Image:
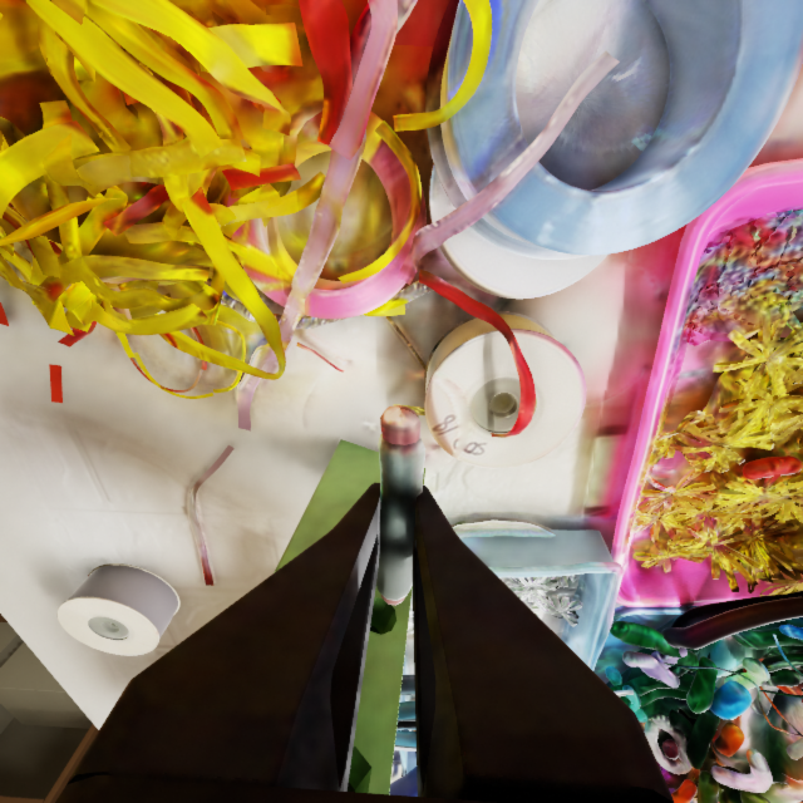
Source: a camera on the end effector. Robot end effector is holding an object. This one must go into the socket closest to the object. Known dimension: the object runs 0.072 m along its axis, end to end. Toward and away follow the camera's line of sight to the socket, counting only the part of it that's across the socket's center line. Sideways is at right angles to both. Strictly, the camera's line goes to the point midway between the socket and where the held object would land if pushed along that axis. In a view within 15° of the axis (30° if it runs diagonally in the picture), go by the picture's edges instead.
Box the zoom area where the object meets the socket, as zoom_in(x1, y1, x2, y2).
zoom_in(350, 500, 520, 670)
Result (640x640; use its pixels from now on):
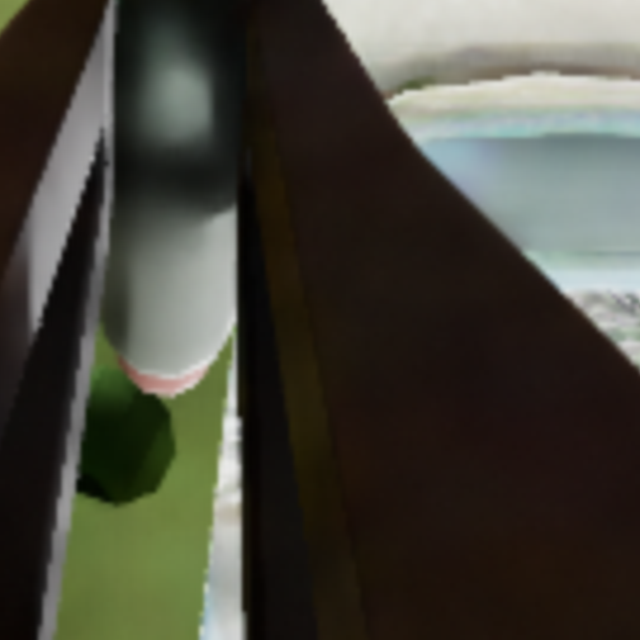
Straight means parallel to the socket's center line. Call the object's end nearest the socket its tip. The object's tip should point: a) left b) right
a
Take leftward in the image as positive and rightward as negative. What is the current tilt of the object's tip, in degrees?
-15.3°
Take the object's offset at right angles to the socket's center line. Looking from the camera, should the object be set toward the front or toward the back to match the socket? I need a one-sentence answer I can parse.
It should be set toward the front.
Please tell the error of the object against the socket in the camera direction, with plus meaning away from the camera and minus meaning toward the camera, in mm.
+1 mm
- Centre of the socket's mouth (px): [111, 432]
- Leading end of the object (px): [163, 367]
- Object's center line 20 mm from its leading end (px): [171, 209]
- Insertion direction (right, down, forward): [-0.31, 0.83, 0.47]
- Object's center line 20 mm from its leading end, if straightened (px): [236, 225]
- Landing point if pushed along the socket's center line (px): [129, 435]
